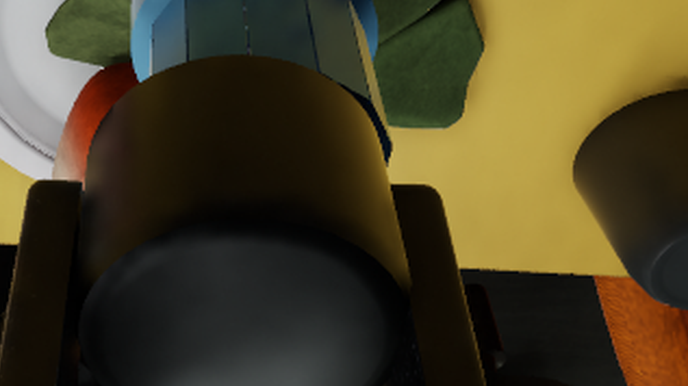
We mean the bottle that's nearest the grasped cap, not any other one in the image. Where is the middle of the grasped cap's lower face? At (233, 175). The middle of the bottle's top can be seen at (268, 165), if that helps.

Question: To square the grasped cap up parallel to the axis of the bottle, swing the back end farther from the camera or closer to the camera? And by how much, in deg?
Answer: Farther, 3°

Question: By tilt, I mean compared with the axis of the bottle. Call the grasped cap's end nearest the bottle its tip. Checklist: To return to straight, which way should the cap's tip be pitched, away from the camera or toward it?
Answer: The tip should be pitched 3° toward the camera.

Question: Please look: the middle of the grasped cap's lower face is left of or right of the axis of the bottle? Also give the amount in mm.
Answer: Left, 4.6 mm

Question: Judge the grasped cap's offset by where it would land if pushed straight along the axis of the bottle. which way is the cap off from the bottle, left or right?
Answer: left

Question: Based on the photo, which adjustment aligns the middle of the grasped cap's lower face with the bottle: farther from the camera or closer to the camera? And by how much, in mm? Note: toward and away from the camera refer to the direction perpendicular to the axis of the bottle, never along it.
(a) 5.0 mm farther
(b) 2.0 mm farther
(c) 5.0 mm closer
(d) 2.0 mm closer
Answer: b
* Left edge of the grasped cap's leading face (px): (88, 187)
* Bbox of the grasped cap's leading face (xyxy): [86, 53, 383, 278]
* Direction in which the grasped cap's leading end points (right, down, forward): [0.04, -0.63, 0.77]
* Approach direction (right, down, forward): [0.01, -0.67, 0.74]
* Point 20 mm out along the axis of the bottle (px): (281, 280)
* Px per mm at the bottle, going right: 7.7
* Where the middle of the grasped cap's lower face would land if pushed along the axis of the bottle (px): (231, 156)
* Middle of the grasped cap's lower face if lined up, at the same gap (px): (270, 184)
